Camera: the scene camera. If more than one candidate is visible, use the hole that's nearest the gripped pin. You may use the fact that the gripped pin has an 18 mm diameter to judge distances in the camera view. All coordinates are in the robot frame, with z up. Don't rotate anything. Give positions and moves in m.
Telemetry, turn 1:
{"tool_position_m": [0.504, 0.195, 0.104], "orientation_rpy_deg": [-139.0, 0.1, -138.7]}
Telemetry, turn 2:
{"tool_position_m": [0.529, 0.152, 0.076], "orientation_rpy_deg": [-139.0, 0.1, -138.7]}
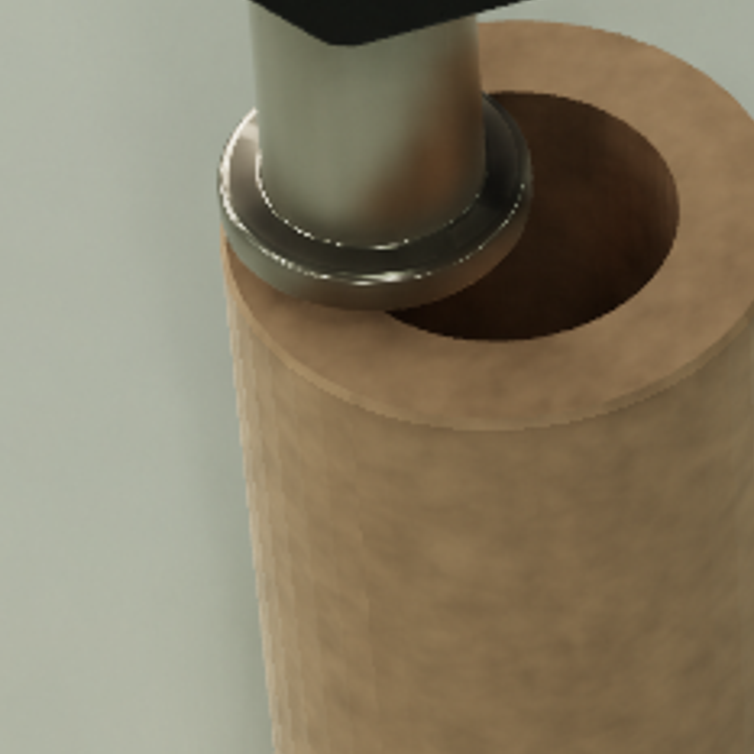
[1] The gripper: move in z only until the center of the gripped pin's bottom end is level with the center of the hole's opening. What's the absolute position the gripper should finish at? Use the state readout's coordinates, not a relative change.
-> [0.529, 0.152, 0.076]
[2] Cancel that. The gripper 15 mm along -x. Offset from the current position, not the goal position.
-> [-0.015, 0.000, 0.000]
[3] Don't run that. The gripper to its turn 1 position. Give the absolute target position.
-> [0.504, 0.195, 0.104]
